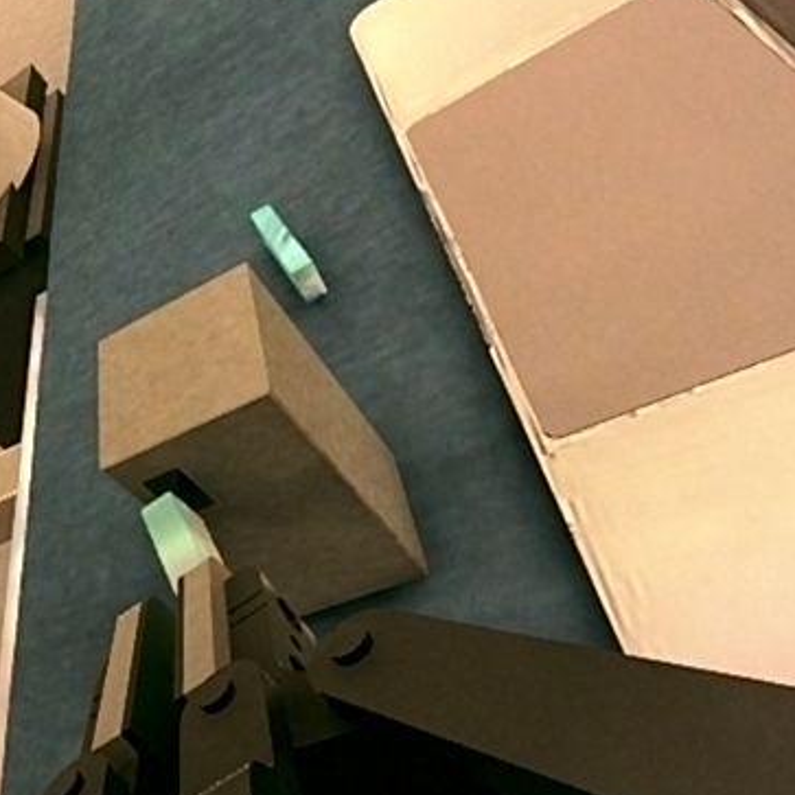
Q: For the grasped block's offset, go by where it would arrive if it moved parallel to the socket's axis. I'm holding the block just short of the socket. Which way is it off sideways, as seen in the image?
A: Left.
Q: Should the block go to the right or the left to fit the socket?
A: It should go to the right.
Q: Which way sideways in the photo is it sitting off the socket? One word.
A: left
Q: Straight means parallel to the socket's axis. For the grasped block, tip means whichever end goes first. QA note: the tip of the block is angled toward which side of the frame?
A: Left
